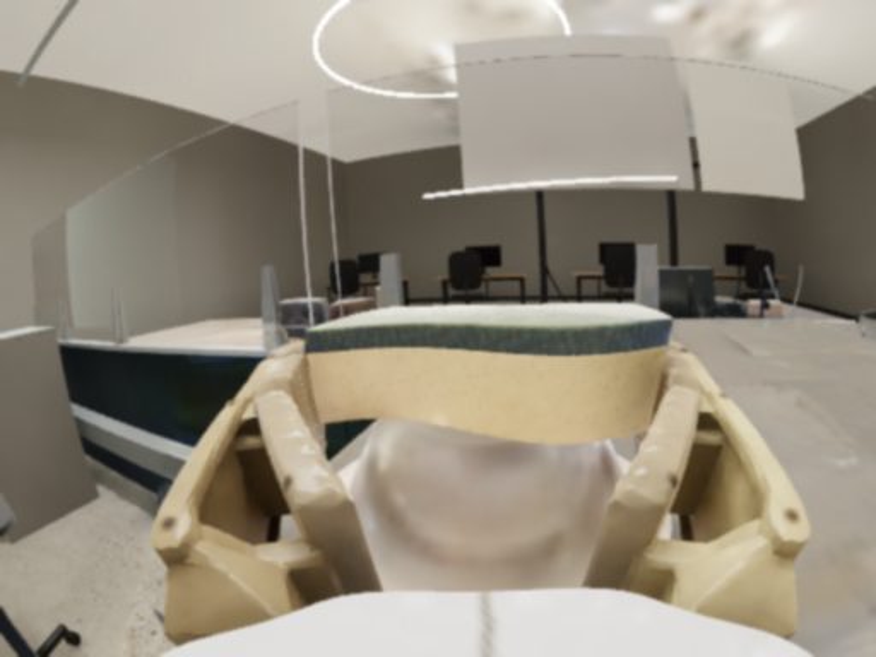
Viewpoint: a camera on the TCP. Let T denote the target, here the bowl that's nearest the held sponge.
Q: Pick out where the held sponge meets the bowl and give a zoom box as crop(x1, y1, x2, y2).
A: crop(180, 160, 630, 610)
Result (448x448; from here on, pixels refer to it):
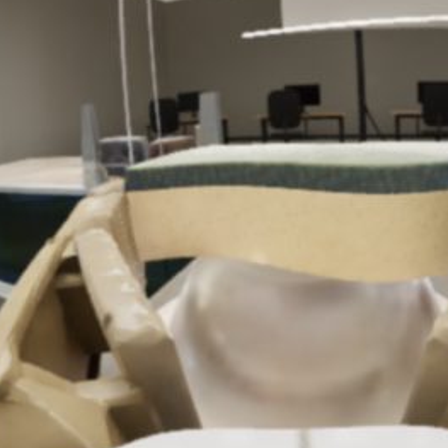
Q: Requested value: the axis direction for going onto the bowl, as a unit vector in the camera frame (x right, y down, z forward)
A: [0.05, 0.99, 0.16]
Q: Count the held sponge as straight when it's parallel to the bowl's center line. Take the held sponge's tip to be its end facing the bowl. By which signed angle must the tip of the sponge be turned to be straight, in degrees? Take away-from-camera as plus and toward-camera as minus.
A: +3°
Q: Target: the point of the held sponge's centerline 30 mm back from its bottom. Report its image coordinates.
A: (301, 152)
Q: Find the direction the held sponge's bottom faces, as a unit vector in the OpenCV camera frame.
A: [0.06, 0.99, 0.12]
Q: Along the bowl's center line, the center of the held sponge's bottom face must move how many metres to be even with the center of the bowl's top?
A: 0.0057 m
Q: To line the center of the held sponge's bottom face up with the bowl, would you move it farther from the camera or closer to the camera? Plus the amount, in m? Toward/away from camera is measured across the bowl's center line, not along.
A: Farther, 0.0086 m
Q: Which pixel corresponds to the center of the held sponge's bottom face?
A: (304, 237)
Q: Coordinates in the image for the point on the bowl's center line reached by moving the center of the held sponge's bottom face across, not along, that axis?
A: (305, 229)
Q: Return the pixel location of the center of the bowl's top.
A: (305, 244)
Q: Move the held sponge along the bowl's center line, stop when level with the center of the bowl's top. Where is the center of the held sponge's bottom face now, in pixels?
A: (304, 252)
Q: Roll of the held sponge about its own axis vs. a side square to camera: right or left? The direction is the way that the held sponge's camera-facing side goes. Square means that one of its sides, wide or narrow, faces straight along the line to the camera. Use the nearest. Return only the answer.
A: Left
